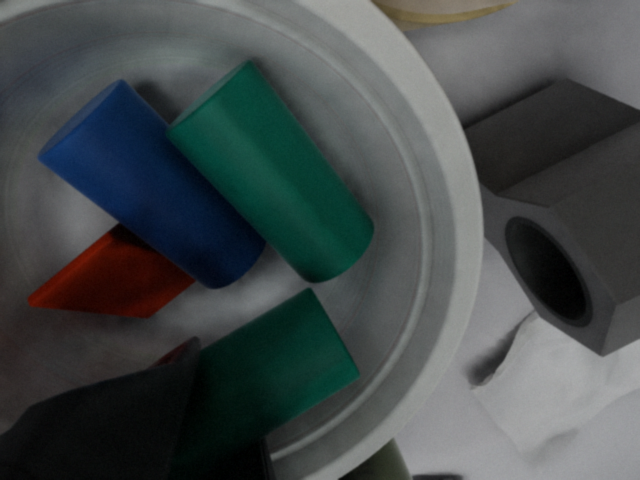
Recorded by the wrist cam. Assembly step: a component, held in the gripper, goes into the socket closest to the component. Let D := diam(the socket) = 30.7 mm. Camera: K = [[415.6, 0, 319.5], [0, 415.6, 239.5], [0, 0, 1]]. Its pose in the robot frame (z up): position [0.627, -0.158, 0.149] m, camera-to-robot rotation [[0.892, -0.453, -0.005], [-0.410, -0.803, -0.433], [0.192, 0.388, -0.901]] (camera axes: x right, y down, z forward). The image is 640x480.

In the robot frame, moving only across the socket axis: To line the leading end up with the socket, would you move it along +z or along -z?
+z

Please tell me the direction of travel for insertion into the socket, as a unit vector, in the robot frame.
[1.00, 0.00, 0.00]

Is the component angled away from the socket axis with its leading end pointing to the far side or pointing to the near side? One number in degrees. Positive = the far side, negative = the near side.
+4.9

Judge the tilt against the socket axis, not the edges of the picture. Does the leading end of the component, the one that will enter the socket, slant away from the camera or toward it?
away

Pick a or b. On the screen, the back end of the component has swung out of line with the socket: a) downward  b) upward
a

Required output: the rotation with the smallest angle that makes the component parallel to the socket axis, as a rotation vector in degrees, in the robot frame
[0, -6, 0]

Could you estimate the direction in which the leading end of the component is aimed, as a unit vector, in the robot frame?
[0.99, 0.00, -0.11]
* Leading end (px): [335, 330]
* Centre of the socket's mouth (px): [543, 271]
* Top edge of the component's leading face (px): [310, 286]
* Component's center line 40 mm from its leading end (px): [213, 403]
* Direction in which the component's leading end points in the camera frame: [0.86, -0.49, 0.10]
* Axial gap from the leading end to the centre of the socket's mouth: 60.9 mm
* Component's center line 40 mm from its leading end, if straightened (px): [212, 392]
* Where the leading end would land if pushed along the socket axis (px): [522, 235]
